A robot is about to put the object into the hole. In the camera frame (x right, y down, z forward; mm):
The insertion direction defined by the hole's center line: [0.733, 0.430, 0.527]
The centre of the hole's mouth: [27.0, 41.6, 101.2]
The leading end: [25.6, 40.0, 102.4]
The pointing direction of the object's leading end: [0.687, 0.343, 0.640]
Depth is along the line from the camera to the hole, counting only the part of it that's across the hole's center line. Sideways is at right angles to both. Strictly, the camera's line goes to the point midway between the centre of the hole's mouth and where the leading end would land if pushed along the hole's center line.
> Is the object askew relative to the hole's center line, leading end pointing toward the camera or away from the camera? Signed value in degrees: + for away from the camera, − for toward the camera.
+7

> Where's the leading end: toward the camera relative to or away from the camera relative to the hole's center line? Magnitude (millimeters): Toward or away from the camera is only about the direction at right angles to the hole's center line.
Away, 1.7 mm

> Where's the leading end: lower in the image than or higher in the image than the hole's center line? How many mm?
Higher, 1.3 mm

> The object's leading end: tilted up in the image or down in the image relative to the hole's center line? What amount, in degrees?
Up, 5 deg
